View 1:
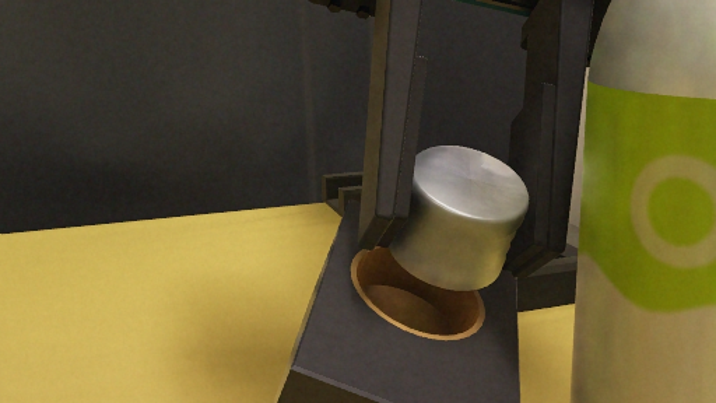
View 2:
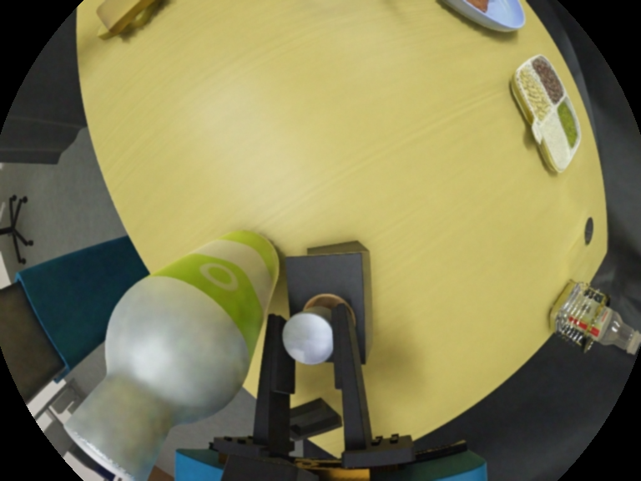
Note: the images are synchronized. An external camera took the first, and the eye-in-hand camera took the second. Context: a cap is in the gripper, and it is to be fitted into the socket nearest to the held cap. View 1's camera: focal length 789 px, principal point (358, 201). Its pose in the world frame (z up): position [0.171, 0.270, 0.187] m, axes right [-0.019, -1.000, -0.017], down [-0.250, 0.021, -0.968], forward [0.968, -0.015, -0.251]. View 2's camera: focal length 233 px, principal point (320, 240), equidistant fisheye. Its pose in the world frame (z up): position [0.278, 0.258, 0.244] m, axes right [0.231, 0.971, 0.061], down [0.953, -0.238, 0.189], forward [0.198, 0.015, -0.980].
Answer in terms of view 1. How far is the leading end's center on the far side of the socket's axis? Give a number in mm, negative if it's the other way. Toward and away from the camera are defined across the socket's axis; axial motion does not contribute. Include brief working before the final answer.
View 1: leading end at (443, 252), socket at (418, 288)
View 2: leading end at (319, 329), socket at (327, 321)
Let g be the gap along the axis, d the offset away from view 1's camera, and s the offset to the right in view 1
s ≈ 1.5 mm
In view 1 it looks 10.6 mm out along the axis: 0.83 g + 0.56 d = 10.6
In view 2 it looks 0.2 mm across the axis (right is positive): 0.6 d - 0.8 s = 0.2
Solving: g = 11.2 mm, d = 2.3 mm
So: 2.3
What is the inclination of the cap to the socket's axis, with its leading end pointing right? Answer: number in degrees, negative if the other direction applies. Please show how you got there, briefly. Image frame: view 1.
Leading end at (443, 252)
20 mm back along its center line: (467, 187)
If it were straight, that would be at (475, 185)
The difference has a component of 6.6 px left
At about 4.37 px/mm, that's 6.6 / 4.37 = 1.5 mm
Its tail end leans asin(1.5 / 20) = 4° that way, so its leading end points right
So: 4
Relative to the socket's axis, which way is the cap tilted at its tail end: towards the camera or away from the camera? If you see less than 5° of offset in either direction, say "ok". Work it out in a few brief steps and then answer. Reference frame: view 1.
Leading end at (443, 252)
20 mm back along its center line: (467, 187)
If it were straight, that would be at (475, 185)
The difference has a component of 4.3 px towards the camera
At about 1.89 px/mm, that's 4.3 / 1.89 = 2.3 mm
Its tail end leans asin(2.3 / 20) = 7° that way, so its leading end points away from the camera
So: Towards
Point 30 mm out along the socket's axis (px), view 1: (465, 190)
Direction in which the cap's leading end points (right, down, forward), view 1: [-0.22, 0.78, 0.58]
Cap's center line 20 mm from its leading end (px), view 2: (309, 338)
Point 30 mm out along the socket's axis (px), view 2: (309, 337)
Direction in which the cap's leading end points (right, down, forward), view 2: [0.25, 0.13, 0.96]
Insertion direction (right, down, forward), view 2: [0.34, 0.03, 0.94]
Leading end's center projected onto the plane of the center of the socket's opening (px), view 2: (325, 324)
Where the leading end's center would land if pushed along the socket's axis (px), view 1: (426, 286)
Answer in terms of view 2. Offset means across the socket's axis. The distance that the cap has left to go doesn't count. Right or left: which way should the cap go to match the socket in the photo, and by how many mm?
Right, 1.8 mm
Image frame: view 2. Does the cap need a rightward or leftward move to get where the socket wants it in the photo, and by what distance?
Rightward, 1.8 mm
